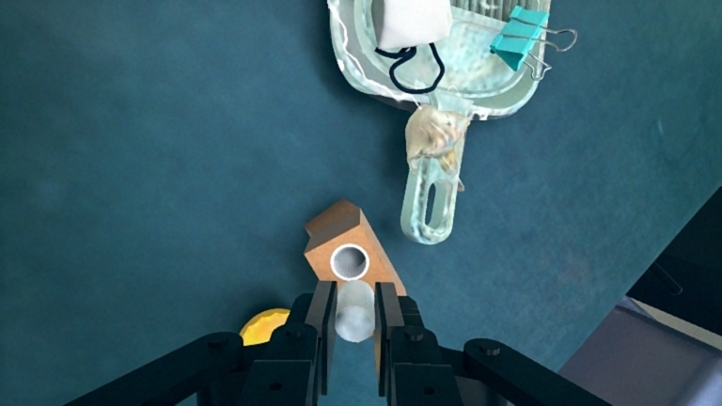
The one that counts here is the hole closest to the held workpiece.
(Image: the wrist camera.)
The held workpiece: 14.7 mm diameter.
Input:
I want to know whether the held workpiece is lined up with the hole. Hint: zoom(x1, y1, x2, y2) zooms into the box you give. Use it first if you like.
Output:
zoom(290, 230, 410, 350)
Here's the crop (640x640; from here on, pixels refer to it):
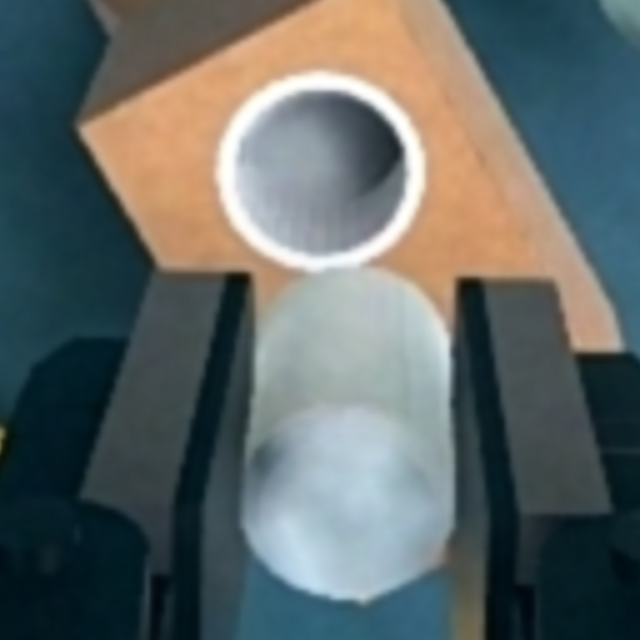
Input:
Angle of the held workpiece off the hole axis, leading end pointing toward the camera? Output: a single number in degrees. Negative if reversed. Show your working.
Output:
If it were straight, the held workpiece would be seen about 24° from end-on
It's seen about 30° from end-on
Its tail end leans 30 - 24 = 6° away from the camera, so its leading end points toward the camera
=> +6
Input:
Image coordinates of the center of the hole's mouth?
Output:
[321, 172]
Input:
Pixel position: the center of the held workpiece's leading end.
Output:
[351, 346]
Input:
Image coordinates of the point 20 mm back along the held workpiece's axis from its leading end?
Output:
[347, 501]
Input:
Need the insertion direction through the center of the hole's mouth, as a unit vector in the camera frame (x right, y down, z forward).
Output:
[0.00, -0.20, 0.98]
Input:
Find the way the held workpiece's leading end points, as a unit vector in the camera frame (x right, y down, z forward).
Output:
[0.00, -0.30, 0.95]
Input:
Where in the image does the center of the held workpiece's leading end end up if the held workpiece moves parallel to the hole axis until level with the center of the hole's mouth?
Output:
[357, 192]
